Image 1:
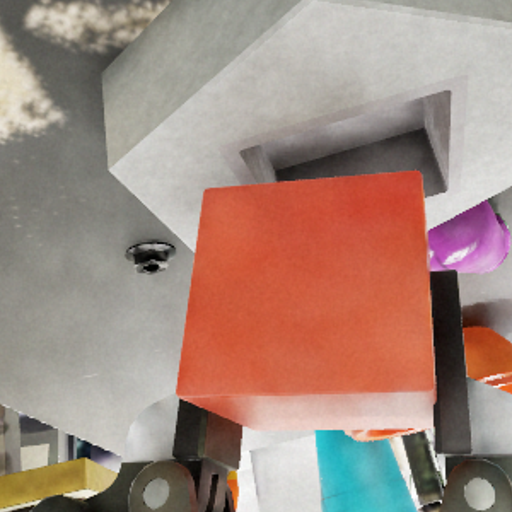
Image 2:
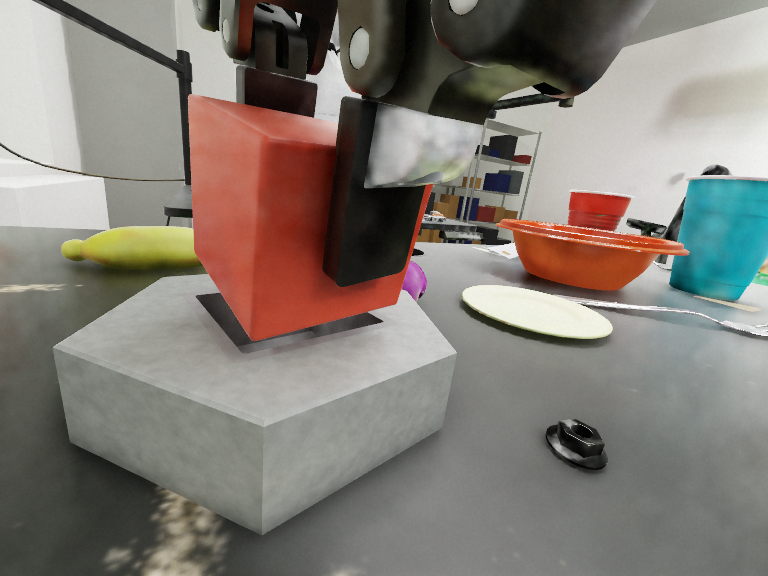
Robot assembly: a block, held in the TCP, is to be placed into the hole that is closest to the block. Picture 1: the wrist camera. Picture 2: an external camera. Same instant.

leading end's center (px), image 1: [330, 227]
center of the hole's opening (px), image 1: [358, 174]
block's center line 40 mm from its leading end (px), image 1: [326, 394]
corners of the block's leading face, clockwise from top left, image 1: [201, 186], [421, 167], [430, 259], [265, 269]
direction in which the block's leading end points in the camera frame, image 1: [0.01, -0.90, 0.44]
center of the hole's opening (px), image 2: [288, 308]
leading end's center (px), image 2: [296, 279]
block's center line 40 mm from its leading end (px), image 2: [313, 144]
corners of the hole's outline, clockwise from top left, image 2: [194, 295], [314, 282], [385, 321], [243, 354]
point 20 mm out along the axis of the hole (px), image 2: [290, 252]
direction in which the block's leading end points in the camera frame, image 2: [-0.23, 0.85, 0.47]
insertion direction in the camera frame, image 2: [-0.12, 0.95, 0.29]
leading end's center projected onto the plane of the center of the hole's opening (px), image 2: [294, 320]
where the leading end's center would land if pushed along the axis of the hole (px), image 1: [317, 179]
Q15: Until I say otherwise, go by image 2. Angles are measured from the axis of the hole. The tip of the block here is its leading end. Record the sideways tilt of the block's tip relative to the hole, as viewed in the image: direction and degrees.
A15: Left, 4°
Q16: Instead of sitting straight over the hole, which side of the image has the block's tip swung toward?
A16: Left
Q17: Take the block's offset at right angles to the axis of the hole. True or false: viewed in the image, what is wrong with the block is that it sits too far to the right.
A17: True
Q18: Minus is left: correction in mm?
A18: -2 mm
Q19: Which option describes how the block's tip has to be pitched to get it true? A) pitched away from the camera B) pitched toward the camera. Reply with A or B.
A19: B
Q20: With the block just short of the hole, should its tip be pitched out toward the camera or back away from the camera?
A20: Out toward the camera
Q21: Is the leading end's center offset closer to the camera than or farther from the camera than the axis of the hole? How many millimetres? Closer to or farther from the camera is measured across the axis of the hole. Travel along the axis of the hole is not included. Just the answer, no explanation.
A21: closer, 10 mm
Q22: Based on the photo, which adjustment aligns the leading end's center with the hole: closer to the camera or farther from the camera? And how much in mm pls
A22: farther, 10 mm
